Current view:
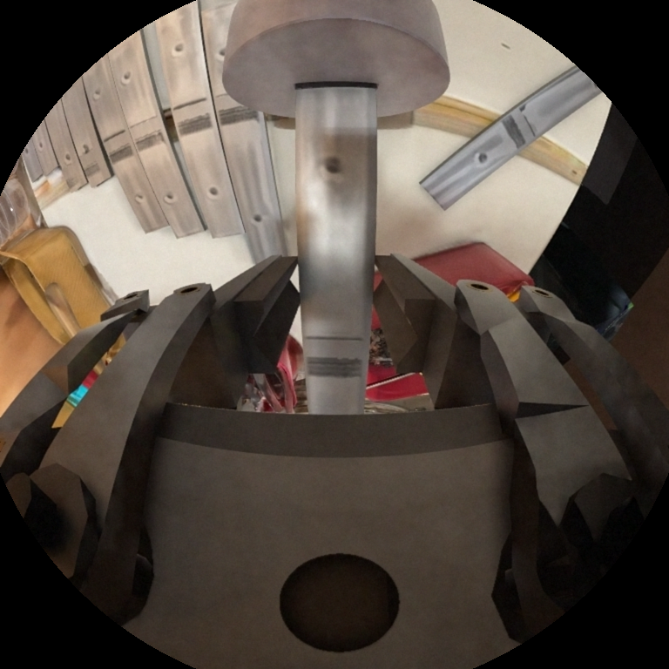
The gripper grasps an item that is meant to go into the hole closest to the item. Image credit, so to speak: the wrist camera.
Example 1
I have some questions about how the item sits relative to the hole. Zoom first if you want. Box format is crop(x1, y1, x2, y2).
crop(180, 50, 550, 420)
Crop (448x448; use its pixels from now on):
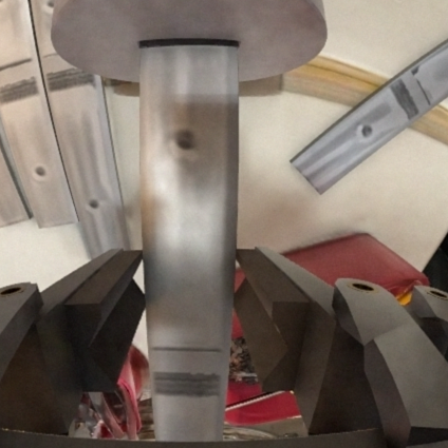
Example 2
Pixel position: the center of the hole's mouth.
(189, 42)
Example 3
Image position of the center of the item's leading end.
(189, 48)
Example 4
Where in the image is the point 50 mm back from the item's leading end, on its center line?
(189, 175)
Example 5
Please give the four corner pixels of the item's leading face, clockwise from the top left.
(140, 48), (237, 46), (236, 52), (142, 54)
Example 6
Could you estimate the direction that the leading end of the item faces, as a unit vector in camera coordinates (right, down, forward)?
[0.00, -0.89, -0.46]
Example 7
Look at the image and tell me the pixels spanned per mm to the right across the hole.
3.0
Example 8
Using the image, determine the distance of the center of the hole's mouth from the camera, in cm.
12.0 cm
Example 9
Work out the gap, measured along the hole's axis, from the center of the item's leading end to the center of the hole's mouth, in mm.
1.4 mm
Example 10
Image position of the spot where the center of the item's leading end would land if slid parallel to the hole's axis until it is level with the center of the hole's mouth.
(188, 45)
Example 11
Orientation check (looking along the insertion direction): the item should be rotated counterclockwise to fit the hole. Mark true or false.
False
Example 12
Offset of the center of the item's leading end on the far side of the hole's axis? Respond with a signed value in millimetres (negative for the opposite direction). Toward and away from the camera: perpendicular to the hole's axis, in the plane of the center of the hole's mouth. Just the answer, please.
2.7
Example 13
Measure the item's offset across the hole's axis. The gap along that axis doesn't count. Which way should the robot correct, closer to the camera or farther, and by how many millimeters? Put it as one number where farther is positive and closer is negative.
-2.7 mm
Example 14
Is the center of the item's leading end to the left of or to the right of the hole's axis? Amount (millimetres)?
Left, 0.1 mm
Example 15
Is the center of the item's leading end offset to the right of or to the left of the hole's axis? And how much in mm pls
Left, 0.1 mm
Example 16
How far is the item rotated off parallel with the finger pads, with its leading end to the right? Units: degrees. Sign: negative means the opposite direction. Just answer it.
1
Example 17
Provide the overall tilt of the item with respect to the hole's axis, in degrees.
1 degree
